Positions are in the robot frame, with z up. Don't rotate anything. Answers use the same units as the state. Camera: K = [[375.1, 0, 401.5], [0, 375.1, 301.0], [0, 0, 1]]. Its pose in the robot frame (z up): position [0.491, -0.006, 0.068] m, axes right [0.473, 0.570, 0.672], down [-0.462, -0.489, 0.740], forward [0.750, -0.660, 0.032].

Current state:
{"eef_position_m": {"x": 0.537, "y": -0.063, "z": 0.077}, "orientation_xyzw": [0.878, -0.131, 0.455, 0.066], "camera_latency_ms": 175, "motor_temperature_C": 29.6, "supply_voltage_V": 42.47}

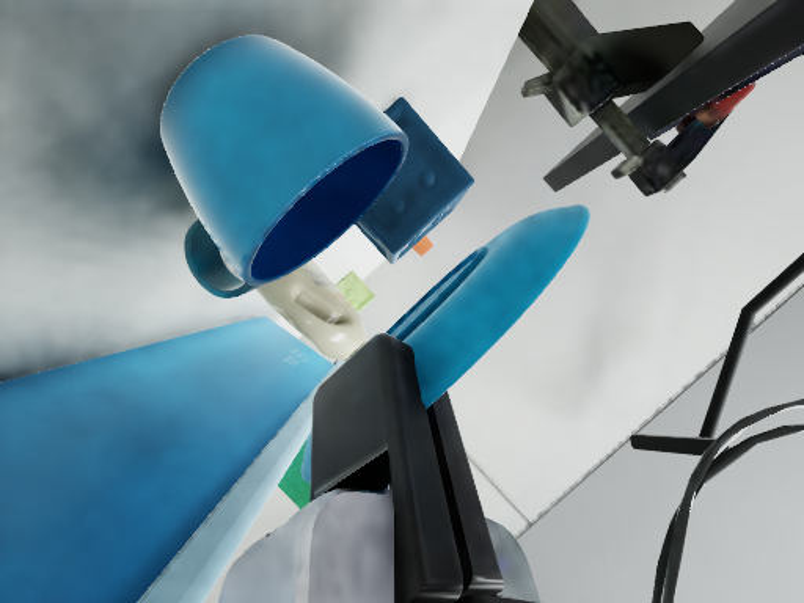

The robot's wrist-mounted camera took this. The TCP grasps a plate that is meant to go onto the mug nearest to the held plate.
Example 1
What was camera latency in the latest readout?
175 ms
